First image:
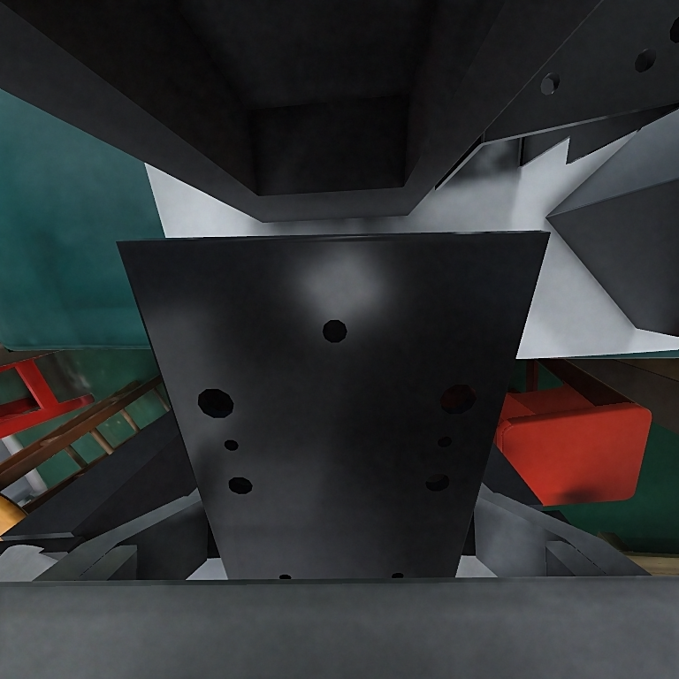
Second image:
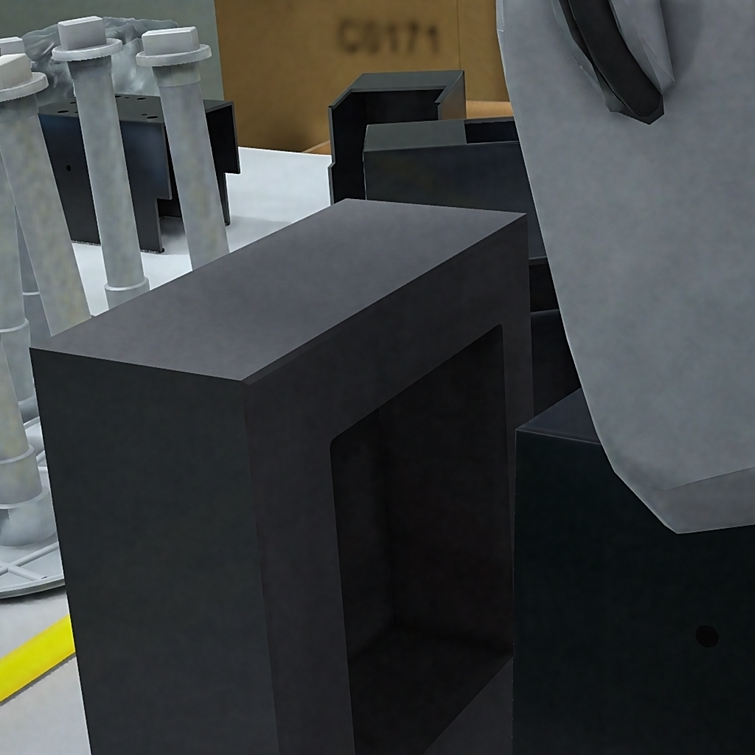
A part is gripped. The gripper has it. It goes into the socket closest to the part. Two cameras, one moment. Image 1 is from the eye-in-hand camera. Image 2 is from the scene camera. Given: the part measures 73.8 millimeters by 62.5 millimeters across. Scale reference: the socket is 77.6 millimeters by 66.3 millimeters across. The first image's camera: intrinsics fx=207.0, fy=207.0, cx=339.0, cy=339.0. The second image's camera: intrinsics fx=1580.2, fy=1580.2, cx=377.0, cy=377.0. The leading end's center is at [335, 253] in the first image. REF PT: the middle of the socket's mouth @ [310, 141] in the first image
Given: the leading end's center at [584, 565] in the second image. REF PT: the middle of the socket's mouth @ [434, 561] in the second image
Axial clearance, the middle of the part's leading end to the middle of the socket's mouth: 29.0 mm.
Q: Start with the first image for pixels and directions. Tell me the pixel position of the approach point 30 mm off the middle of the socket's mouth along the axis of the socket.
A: [316, 257]

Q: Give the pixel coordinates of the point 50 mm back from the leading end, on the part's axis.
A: [339, 393]

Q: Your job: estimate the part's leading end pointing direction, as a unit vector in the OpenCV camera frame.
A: [-0.02, -0.95, -0.32]

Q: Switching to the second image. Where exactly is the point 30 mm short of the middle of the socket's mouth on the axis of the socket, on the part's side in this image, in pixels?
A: [575, 590]

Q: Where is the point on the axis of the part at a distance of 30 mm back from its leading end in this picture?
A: [737, 597]

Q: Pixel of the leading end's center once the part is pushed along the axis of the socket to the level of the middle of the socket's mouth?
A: [449, 538]

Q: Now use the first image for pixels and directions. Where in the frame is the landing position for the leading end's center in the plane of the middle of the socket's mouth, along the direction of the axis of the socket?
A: [332, 134]

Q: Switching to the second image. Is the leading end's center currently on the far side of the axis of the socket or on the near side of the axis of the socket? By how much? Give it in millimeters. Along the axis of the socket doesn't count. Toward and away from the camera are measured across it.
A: Far side, 4.5 mm

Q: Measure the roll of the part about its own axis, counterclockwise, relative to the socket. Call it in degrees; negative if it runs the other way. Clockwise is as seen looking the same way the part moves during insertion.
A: -5

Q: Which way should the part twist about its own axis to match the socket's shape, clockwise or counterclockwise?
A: Counterclockwise

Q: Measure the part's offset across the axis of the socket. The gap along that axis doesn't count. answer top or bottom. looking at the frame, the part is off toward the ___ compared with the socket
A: top

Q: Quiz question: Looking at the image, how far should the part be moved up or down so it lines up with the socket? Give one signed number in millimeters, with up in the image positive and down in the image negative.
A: -5.0 mm

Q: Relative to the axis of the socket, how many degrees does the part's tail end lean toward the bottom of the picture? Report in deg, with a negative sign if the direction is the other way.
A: 1

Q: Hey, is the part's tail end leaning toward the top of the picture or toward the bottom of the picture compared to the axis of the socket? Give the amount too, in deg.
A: Down, 1 degree
